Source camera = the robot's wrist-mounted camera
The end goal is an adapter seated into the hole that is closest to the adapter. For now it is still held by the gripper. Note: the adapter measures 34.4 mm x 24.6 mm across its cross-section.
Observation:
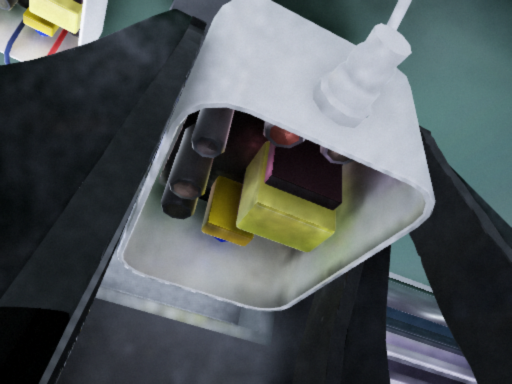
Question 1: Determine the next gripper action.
Tilt the adapter's back end 3.1° to the left and 7.4° toward the bottom of the picture, pivoting on its leading end. Shift the adapter 2.2 mm to the left and 1.4 mm toward the bottom of the picture. Then slide it straight in.
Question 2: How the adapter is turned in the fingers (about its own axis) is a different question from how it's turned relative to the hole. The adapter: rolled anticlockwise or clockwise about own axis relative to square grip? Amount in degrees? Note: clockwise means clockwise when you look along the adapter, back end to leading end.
0.0°
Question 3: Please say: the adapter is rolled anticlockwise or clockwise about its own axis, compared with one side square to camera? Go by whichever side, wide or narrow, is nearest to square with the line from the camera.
anticlockwise
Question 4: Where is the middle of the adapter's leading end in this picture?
x=209, y=241
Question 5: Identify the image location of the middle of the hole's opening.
x=195, y=250
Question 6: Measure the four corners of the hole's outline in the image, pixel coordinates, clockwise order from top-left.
x=135, y=173, x=277, y=224, x=257, y=331, x=90, y=283
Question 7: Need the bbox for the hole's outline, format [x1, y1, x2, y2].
[90, 173, 277, 331]
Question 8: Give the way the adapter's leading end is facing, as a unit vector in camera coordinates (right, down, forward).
[-0.42, 0.51, 0.75]
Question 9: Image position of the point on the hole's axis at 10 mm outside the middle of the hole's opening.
x=208, y=235
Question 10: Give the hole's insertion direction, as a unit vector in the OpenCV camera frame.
[-0.37, 0.41, 0.83]
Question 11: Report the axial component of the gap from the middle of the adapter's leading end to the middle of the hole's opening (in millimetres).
3.0 mm
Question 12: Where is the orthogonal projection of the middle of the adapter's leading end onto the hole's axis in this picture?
x=199, y=246
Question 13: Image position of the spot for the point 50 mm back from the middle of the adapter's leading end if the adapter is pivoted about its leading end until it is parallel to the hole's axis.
x=333, y=103
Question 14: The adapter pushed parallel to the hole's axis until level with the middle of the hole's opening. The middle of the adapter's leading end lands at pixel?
x=205, y=245
